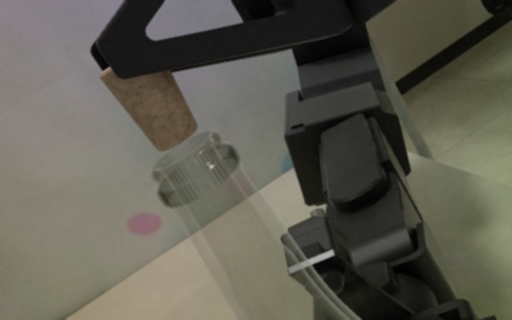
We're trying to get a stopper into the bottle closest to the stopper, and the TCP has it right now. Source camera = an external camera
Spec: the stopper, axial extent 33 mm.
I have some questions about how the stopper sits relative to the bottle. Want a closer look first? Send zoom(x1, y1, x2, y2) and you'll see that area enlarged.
zoom(100, 30, 270, 200)
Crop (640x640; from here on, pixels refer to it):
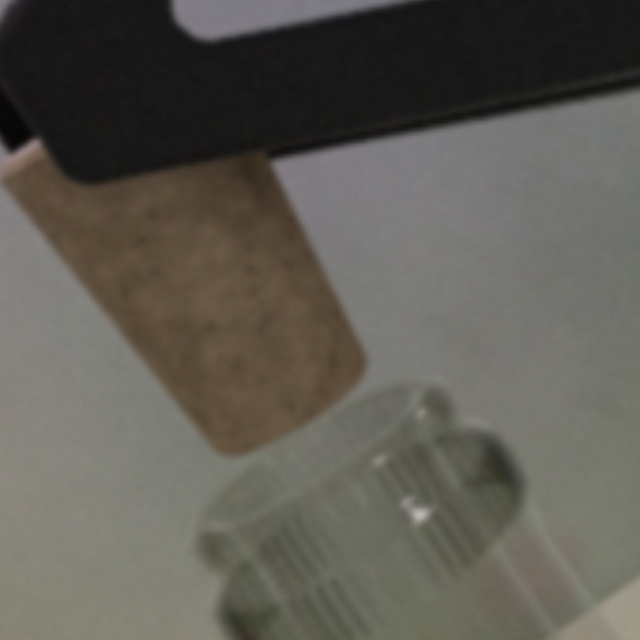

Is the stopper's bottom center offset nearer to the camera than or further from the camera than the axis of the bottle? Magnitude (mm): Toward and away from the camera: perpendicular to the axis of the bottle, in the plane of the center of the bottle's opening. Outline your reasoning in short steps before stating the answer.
Bottom at (296, 412), bottle at (310, 452)
Gap along the axis ≈ 2.6 mm
Pushed straight in, it lands at (311, 434)
Its miss has a component of 14.8 px further from the camera
Scale that way ≈ 2.18 px/mm
Offset = 14.8 / 2.18 = 6.8 mm
Final answer: 6.8 mm further
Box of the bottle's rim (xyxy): [208, 385, 412, 522]
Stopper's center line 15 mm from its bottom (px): (210, 277)
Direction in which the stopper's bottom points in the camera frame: [0.50, 0.82, 0.28]
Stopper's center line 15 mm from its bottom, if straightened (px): (209, 278)
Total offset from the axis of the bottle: 6.9 mm
